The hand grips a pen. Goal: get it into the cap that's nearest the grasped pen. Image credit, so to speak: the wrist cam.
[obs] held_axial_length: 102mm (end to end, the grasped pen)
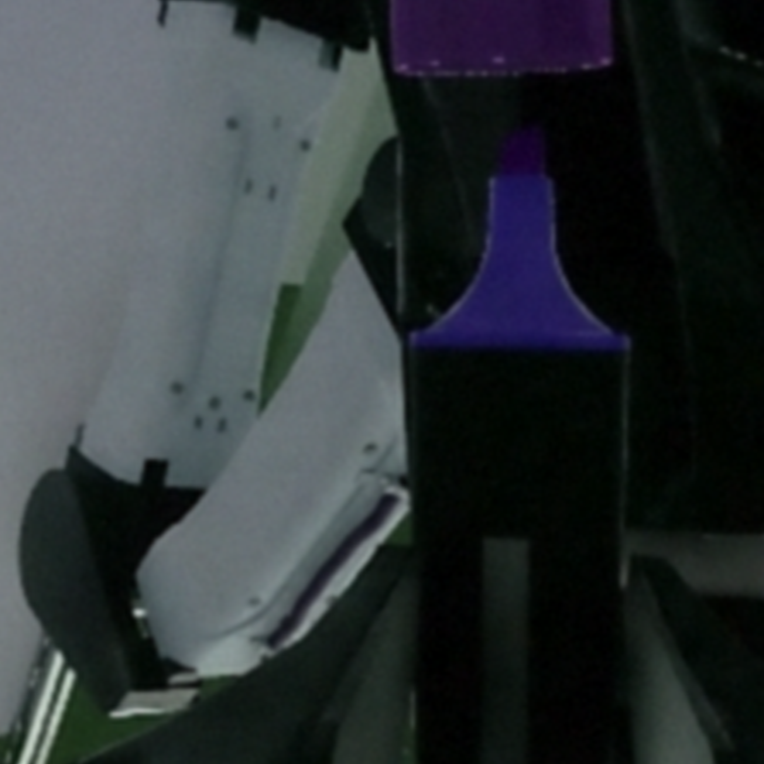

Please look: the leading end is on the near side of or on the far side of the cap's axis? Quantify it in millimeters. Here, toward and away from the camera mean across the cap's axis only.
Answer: Hard to tell from this view: probably between 8.0 mm to the near side and 9.0 mm to the far side. I'd look again from closer, or from another side.

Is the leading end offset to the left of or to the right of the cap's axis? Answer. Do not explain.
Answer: Right

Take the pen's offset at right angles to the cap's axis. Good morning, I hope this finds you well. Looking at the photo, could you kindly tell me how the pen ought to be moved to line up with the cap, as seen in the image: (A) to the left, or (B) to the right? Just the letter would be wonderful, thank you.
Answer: A

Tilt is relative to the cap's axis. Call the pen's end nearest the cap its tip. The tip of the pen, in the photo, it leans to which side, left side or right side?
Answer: right

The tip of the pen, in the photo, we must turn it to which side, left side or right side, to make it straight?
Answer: left

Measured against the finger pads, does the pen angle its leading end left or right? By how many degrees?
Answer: Left, 1 degree

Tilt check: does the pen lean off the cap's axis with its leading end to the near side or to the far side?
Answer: Far side

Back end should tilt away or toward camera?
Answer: away

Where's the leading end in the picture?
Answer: x=523, y=125

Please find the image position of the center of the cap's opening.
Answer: x=502, y=66

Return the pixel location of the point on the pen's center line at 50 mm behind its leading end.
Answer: x=517, y=523

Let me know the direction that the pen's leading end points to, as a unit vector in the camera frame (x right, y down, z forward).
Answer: [0.02, -1.00, -0.07]

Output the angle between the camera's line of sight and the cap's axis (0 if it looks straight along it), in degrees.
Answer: 84 degrees

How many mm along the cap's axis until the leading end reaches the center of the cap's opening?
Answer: 7.1 mm

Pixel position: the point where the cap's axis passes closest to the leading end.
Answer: x=505, y=126

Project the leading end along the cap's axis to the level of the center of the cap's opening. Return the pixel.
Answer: x=521, y=65
